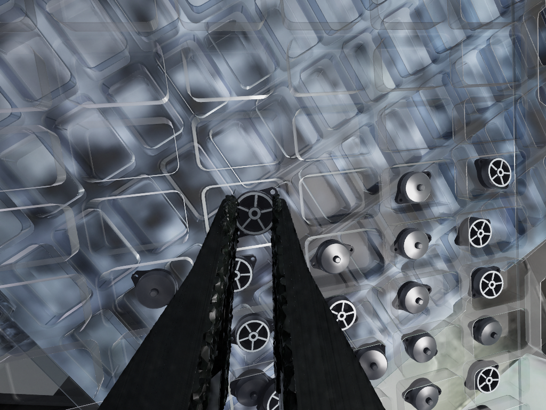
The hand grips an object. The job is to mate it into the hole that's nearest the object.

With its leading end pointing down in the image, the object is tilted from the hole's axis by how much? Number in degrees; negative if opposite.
1
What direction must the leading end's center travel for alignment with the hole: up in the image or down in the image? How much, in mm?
up, 0.2 mm
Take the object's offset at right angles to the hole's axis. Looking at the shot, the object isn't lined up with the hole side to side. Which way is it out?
Right
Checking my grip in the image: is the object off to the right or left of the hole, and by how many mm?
Right, 2.1 mm
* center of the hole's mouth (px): (247, 208)
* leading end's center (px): (255, 212)
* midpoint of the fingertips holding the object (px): (254, 202)
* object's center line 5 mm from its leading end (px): (254, 213)
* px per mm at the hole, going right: 2.0
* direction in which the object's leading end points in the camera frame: [-0.03, -0.06, 1.00]
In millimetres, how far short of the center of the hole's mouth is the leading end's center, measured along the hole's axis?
Can't tell exactly when looking along the axis: roughly 11 to 25 mm. A look from the side would help.
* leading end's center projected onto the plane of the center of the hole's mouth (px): (251, 208)
